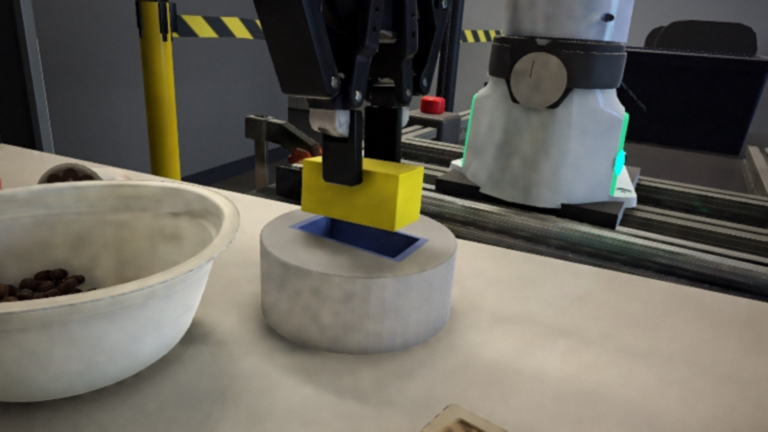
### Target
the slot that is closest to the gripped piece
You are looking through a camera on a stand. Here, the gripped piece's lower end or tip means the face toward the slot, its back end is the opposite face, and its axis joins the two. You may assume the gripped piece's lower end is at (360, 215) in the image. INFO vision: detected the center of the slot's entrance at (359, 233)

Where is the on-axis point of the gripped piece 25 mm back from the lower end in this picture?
(362, 170)
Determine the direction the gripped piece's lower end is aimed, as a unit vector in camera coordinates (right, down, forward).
[-0.05, 0.97, 0.25]
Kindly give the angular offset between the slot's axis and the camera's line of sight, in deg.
68°
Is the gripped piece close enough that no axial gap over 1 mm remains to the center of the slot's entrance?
no
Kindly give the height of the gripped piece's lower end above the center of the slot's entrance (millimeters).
10.4 mm
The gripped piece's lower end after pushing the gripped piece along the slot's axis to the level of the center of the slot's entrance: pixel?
(359, 233)
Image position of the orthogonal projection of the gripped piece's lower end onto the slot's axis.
(360, 215)
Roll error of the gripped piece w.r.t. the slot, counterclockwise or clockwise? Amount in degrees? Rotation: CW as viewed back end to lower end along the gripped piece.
clockwise, 1°
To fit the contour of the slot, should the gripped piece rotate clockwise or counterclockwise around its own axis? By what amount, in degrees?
counterclockwise, 1°
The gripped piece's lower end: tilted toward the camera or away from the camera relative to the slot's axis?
toward
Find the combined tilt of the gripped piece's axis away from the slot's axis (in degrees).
5°
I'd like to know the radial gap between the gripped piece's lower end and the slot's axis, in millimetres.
0.2 mm
